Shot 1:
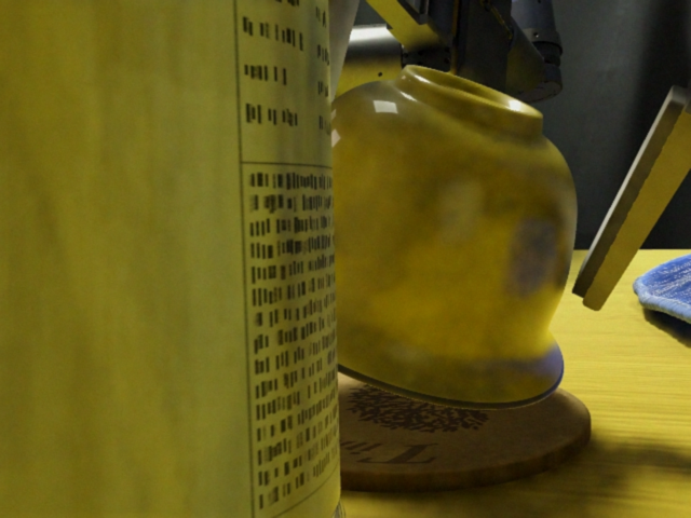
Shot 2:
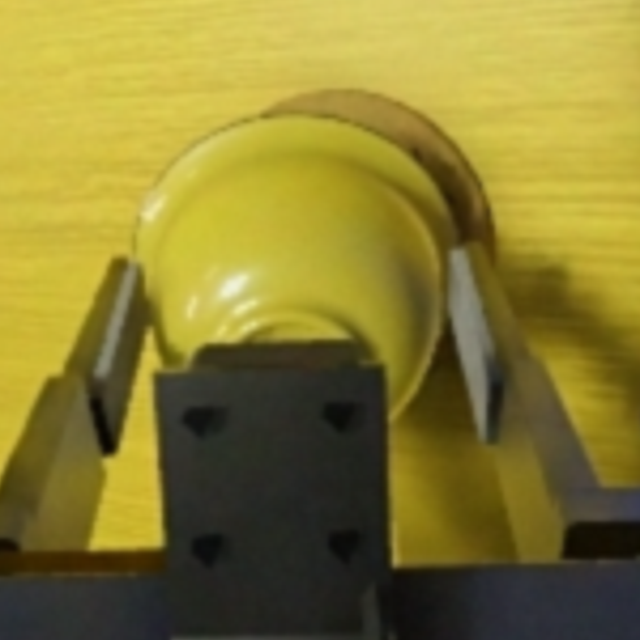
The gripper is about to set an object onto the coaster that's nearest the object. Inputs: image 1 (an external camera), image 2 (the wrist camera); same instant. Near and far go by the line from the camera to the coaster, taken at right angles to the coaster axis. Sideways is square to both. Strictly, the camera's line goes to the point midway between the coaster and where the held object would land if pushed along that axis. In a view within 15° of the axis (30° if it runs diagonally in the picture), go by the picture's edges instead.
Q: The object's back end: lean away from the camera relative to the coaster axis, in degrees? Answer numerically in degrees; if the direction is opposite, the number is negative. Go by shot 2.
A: -16
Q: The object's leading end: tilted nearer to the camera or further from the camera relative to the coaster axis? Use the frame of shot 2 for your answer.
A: Further
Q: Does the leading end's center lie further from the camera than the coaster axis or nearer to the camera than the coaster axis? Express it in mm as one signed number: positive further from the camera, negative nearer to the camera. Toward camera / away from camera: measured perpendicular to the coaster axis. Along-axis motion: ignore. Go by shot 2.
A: 0.9
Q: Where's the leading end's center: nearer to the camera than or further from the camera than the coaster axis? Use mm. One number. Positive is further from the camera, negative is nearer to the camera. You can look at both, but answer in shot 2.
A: 0.9
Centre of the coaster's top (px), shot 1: (398, 403)
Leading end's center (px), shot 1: (392, 299)
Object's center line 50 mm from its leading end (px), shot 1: (465, 114)
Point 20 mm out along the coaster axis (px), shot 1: (396, 327)
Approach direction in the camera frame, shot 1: [0.02, 1.00, 0.08]
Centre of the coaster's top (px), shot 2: (337, 246)
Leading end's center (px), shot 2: (296, 270)
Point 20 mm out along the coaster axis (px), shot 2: (310, 262)
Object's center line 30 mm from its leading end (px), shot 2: (294, 323)
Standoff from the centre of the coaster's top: 27.2 mm
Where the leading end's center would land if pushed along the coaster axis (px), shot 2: (335, 247)
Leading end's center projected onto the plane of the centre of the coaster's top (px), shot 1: (394, 403)
